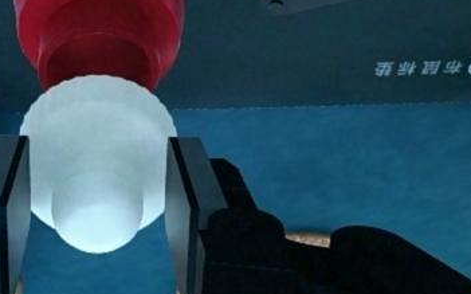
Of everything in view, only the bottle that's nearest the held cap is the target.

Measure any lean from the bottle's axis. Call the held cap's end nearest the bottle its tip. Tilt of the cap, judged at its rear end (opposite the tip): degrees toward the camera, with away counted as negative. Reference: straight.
18°
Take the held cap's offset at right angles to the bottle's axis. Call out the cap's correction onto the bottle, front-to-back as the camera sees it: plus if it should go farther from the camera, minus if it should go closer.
-12 mm
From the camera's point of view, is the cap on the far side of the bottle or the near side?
The far side
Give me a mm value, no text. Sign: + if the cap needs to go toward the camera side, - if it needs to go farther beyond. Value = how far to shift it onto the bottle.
12
